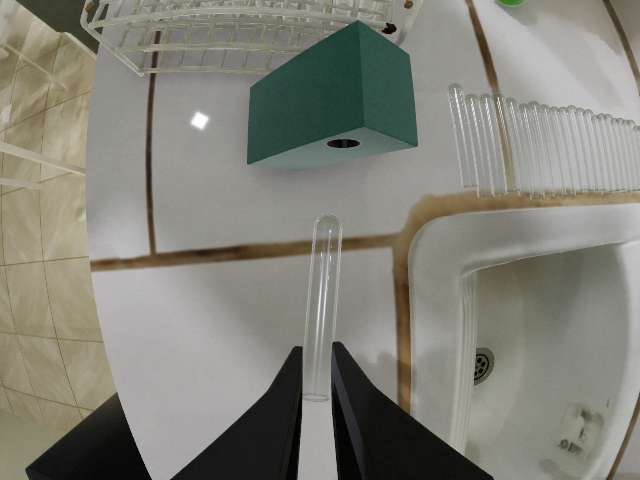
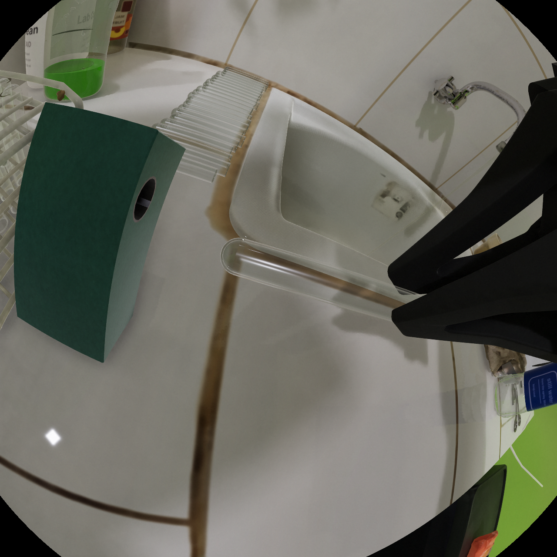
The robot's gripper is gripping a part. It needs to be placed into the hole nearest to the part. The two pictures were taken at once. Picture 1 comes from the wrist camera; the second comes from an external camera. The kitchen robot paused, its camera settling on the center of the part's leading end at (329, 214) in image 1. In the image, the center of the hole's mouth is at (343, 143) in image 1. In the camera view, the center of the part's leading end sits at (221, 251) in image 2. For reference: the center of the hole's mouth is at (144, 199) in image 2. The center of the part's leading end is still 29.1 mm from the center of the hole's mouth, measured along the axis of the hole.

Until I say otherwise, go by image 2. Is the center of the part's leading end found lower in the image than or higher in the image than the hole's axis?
Lower
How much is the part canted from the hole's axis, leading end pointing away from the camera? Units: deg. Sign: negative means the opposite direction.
18
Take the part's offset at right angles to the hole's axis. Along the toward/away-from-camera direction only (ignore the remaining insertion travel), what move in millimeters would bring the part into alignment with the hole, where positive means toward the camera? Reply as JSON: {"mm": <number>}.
{"mm": -2.0}
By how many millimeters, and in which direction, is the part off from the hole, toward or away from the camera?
2.0 mm toward the camera
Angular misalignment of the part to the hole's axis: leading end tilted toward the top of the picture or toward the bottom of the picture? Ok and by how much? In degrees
6° down
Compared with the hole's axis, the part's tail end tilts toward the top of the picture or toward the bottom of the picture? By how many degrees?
6° up
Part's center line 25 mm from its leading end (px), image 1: (324, 275)
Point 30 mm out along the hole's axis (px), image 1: (344, 216)
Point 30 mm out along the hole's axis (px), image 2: (231, 234)
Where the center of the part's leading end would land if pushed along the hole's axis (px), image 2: (135, 217)
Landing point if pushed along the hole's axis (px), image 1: (328, 144)
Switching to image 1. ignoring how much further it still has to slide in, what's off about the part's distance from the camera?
it's too far
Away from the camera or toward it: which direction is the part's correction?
Toward the camera.
